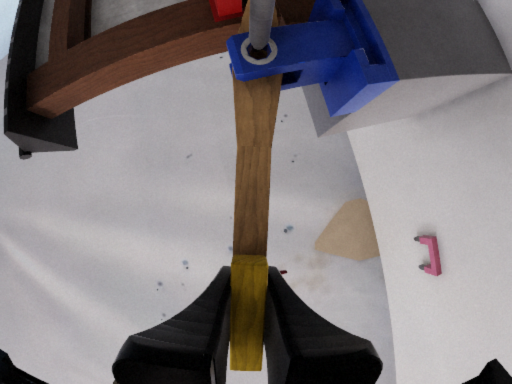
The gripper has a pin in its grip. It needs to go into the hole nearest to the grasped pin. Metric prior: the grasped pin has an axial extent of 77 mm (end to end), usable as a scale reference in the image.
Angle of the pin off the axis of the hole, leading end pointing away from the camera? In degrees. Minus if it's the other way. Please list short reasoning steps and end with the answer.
Leading end at (258, 45)
20 mm back along its center line: (261, 13)
If it were straight, that would be at (261, 16)
The difference has a component of 3.1 px away from the camera
At about 2.14 px/mm, that's 3.1 / 2.14 = 1.4 mm
Its rear end leans asin(1.4 / 20) = 4° that way, so its leading end points toward the camera
=> -4
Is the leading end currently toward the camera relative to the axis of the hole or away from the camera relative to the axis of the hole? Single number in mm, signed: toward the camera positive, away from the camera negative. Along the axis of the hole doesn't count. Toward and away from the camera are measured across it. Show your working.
Leading end at (258, 45), hole at (259, 49)
Gap along the axis ≈ 1.8 mm
Pushed straight in, it lands at (258, 47)
Its miss has a component of 1.3 px away from the camera
Scale that way ≈ 1.99 px/mm
Offset = 1.3 / 1.99 = 0.7 mm
=> -0.7
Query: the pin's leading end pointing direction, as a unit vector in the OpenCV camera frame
[-0.04, 0.07, 1.00]
